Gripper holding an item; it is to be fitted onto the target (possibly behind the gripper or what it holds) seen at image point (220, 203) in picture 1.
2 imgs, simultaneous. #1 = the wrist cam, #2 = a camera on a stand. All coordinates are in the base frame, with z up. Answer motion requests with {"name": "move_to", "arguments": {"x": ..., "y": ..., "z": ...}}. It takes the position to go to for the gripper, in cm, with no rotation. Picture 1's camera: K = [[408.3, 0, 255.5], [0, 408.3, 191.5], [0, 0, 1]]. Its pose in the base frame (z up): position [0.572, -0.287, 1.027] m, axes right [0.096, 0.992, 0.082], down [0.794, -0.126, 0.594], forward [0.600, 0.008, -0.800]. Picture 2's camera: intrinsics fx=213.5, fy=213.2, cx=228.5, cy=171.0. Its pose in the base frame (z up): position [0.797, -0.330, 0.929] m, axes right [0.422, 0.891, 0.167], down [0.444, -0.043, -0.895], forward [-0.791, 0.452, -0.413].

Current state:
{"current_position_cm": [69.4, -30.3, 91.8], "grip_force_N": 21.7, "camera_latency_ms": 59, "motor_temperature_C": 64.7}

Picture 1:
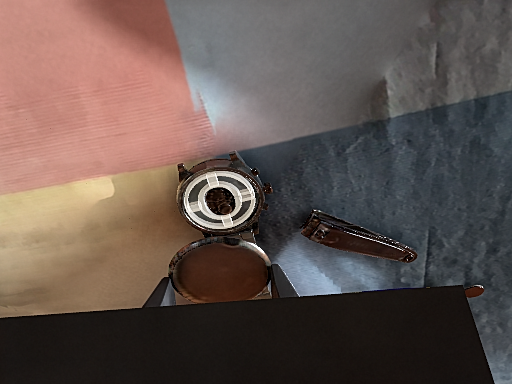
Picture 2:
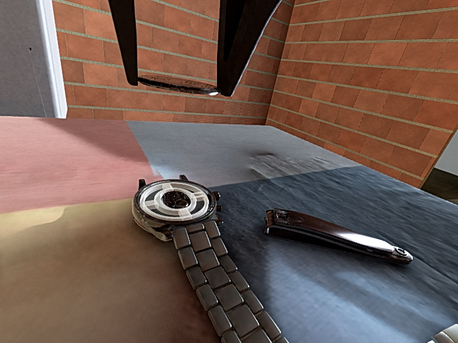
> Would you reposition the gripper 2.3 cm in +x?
{"name": "move_to", "arguments": {"x": 71.7, "y": -30.3, "z": 91.8}}
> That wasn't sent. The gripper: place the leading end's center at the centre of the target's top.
{"name": "move_to", "arguments": {"x": 70.4, "y": -30.4, "z": 86.2}}
